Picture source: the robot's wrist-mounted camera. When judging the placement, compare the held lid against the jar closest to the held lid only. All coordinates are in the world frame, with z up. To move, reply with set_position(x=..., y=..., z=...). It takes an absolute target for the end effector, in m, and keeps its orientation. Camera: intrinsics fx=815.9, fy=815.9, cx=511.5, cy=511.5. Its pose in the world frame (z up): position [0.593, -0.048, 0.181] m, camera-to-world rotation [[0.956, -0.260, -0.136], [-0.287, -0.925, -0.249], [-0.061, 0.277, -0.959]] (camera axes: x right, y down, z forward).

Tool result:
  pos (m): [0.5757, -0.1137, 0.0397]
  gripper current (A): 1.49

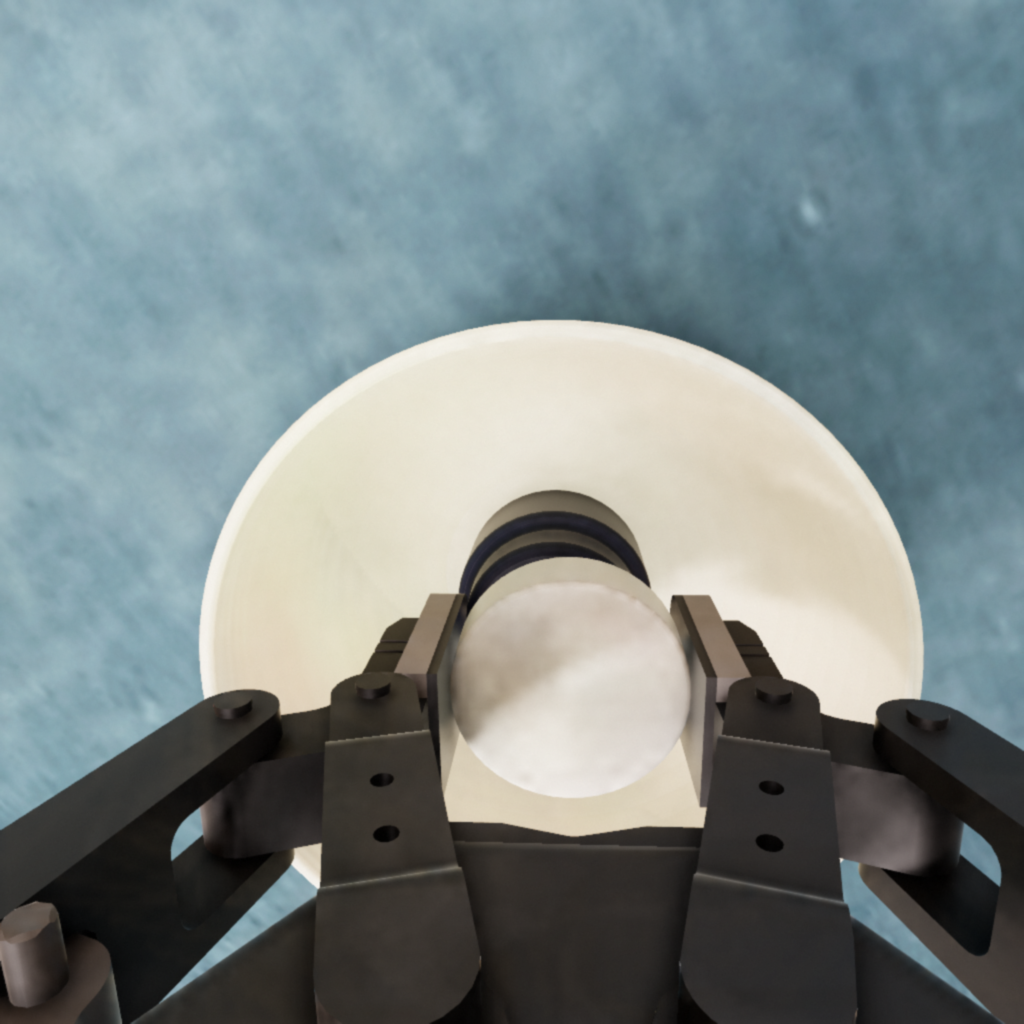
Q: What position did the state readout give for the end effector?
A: [0.5757, -0.1137, 0.0397]
